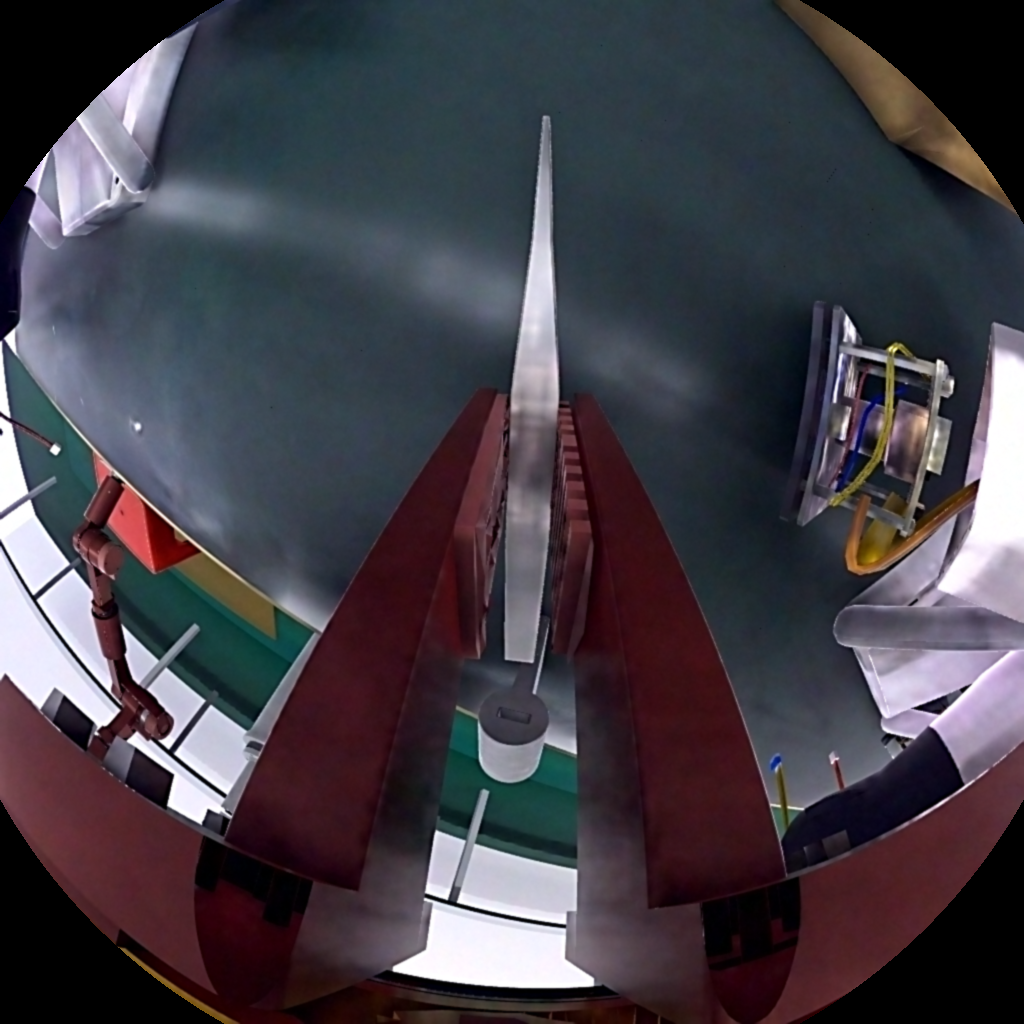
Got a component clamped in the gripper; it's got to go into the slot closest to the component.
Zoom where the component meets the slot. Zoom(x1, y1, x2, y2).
zoom(430, 540, 630, 740)
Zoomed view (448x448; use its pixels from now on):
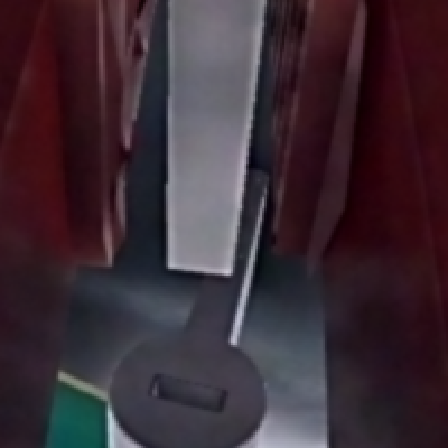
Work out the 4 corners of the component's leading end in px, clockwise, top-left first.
(168, 255), (233, 263), (232, 275), (166, 267)
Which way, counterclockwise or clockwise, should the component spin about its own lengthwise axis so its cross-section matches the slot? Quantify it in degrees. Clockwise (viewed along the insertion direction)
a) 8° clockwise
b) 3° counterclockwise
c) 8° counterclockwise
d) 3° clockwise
a
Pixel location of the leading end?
(200, 265)
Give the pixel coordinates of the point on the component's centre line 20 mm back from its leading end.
(208, 164)
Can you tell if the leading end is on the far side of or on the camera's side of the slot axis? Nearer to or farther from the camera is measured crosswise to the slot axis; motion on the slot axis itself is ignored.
far side
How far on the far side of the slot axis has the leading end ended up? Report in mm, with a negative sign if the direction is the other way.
2.0
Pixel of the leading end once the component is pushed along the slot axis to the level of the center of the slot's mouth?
(187, 382)
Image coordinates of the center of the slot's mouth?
(188, 393)
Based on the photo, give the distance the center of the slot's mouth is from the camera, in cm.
14.2 cm
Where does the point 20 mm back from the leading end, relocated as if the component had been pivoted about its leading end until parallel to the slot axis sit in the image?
(211, 155)
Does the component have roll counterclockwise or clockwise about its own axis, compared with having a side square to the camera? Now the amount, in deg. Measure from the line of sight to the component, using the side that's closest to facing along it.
3° clockwise
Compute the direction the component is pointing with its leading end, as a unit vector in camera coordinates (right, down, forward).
[-0.03, 0.83, 0.56]
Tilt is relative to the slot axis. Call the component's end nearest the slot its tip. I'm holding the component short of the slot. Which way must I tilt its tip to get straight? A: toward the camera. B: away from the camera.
A
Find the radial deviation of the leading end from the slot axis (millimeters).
2.0
